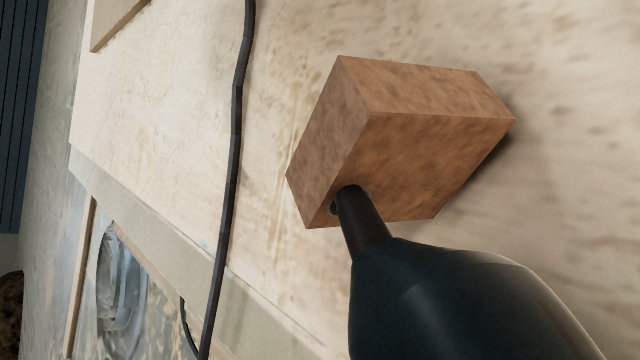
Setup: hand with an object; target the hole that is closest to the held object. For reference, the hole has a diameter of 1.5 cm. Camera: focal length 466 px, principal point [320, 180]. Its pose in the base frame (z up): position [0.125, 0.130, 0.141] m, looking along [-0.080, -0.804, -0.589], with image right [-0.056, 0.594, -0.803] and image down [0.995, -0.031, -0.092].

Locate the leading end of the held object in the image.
[348, 194]
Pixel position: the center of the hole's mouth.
[349, 203]
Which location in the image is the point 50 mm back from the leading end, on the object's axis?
[408, 330]
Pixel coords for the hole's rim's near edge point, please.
[344, 192]
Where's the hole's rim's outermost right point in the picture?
[368, 194]
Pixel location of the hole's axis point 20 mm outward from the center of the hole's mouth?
[371, 251]
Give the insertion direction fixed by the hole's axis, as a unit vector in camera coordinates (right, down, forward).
[-0.33, -0.76, 0.57]
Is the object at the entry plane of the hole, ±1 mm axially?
yes
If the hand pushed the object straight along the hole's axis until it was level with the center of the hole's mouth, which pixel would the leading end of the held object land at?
[348, 193]
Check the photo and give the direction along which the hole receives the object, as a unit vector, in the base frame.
[-0.78, -0.63, 0.00]
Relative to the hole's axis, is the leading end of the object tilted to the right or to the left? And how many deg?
right, 1°
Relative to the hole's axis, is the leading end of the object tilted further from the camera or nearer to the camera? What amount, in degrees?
further, 6°
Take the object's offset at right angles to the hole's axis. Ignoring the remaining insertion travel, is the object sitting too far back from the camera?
No.
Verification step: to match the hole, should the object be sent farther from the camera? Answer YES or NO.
YES
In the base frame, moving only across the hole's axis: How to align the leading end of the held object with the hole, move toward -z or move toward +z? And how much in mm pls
-z, 4.0 mm
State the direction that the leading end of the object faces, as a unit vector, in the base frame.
[-0.75, -0.66, -0.09]
